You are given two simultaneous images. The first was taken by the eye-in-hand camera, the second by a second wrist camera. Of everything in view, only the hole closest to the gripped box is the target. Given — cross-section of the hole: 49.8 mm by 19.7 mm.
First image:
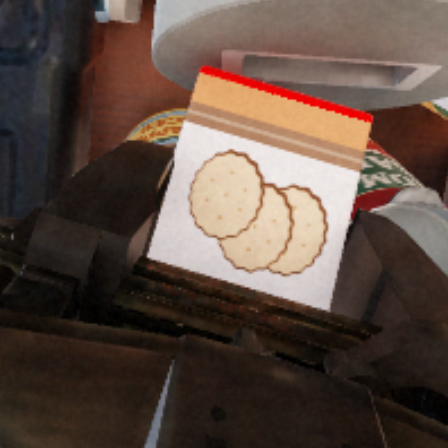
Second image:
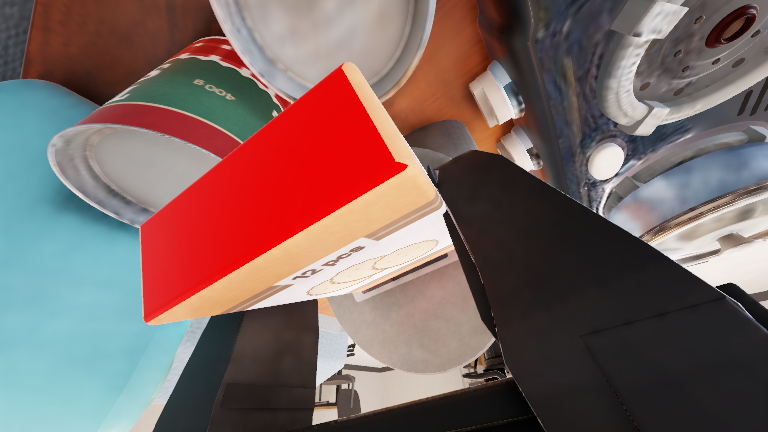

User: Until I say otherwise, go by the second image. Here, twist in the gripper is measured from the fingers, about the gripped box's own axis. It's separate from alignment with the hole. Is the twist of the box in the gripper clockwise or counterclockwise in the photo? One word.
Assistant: counterclockwise
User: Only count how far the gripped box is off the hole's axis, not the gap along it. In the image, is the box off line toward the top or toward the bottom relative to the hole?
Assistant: Toward the top
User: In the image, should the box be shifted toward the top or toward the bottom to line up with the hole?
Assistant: Toward the bottom
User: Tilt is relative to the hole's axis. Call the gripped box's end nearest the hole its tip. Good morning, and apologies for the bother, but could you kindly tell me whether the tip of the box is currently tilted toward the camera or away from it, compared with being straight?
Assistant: Away
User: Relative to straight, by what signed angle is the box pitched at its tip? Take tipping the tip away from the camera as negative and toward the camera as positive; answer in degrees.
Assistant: -12°
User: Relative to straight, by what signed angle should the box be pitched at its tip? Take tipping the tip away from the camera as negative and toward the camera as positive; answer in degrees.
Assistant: +12°
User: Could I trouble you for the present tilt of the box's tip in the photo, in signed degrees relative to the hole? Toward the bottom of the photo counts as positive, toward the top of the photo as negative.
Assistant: +8°
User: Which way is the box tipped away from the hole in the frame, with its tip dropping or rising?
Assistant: dropping
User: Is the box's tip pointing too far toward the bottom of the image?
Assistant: Yes
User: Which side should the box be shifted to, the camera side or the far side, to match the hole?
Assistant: The far side, 11.2 mm.
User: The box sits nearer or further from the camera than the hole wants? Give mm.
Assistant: Nearer, 11.2 mm.
